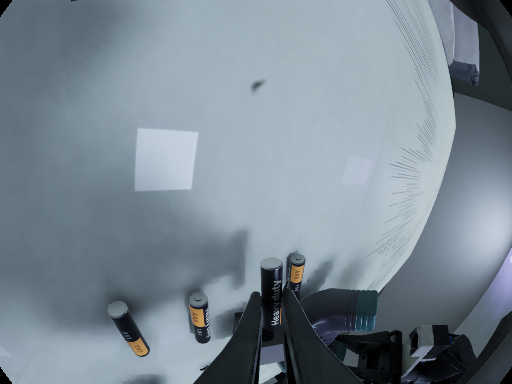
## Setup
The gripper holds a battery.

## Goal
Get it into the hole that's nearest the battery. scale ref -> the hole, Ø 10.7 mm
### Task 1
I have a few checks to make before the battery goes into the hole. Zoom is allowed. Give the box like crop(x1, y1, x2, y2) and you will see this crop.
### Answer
crop(200, 270, 300, 370)
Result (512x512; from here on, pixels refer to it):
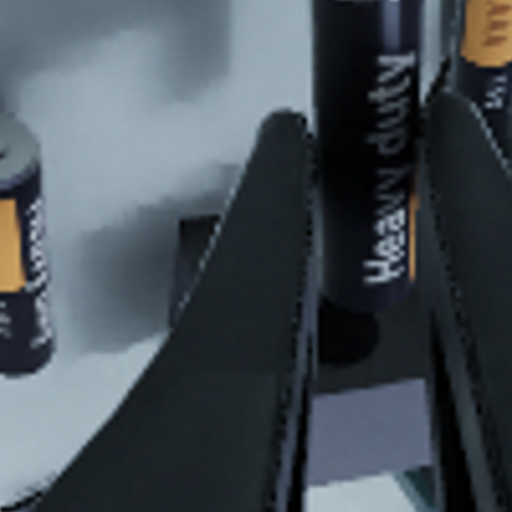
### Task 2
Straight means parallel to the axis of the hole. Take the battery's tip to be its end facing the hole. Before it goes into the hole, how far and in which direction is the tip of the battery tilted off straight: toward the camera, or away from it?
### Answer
4° toward the camera
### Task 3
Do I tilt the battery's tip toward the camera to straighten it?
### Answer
No.
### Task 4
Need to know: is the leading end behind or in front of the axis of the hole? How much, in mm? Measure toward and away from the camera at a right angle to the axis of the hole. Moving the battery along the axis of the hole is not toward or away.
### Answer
5.1 mm in front
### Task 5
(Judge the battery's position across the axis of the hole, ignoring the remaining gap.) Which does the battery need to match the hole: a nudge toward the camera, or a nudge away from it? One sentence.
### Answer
It needs a nudge away from the camera.
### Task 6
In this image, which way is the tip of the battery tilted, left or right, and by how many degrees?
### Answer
Right, 11 degrees
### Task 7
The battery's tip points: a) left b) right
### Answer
b
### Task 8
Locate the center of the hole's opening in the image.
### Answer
(337, 330)
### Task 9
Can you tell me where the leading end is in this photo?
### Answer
(366, 286)
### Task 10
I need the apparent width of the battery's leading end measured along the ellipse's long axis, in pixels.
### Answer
91
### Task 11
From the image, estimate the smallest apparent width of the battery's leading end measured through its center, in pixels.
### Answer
66
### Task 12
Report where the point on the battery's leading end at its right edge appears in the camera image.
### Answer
(410, 293)
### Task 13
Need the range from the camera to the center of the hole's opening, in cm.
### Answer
14.5 cm
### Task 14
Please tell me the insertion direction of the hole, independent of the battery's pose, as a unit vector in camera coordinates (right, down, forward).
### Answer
[-0.13, 0.92, 0.37]
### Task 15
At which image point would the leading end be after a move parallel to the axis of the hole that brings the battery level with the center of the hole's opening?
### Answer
(337, 365)
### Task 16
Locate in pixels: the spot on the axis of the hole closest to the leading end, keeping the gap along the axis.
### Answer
(365, 248)
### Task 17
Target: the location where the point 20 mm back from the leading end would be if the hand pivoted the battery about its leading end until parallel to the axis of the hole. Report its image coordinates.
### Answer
(402, 179)
